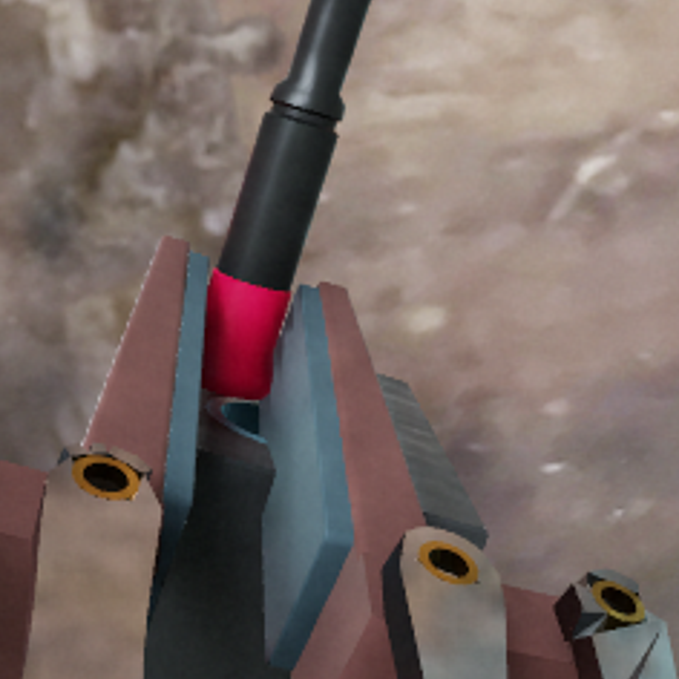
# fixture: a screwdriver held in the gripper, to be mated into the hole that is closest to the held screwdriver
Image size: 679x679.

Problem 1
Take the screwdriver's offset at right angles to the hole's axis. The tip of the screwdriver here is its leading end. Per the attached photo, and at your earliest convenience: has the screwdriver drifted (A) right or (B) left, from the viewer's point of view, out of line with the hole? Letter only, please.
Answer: B

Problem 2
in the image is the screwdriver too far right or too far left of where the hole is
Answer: too far left

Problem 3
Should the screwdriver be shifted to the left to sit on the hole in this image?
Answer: No
